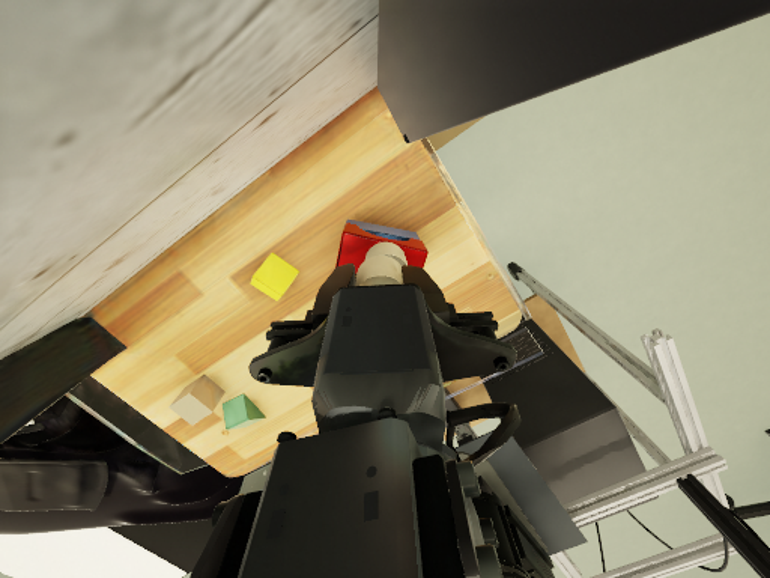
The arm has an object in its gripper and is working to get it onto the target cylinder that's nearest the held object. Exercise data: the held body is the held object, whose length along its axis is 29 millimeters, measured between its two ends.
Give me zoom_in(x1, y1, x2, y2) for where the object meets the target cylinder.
zoom_in(300, 190, 460, 350)
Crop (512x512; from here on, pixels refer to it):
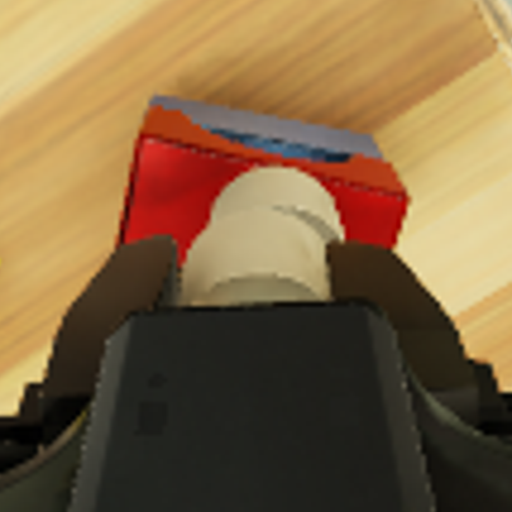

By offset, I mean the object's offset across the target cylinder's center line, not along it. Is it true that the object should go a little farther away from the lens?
Yes

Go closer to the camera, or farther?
Farther.

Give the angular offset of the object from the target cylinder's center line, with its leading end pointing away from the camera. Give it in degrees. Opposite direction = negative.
-2

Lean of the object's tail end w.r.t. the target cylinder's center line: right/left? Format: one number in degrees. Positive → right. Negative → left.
-1

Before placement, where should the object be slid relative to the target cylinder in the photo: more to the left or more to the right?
It should be slid more to the right.
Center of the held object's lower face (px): x=259, y=281
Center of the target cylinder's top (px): x=278, y=277
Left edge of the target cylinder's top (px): x=203, y=282
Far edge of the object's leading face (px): x=264, y=349
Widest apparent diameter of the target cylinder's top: 149 px
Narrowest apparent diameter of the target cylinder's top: 138 px
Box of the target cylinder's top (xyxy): [203, 205, 352, 344]
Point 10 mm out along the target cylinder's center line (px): x=280, y=297

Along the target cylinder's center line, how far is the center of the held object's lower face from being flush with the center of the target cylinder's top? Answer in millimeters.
Hard to tell at this size: roughly 0 to 18 mm. A closer look would help.
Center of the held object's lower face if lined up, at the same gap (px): x=279, y=290
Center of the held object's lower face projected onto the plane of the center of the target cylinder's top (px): x=258, y=268
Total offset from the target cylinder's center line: 4 mm
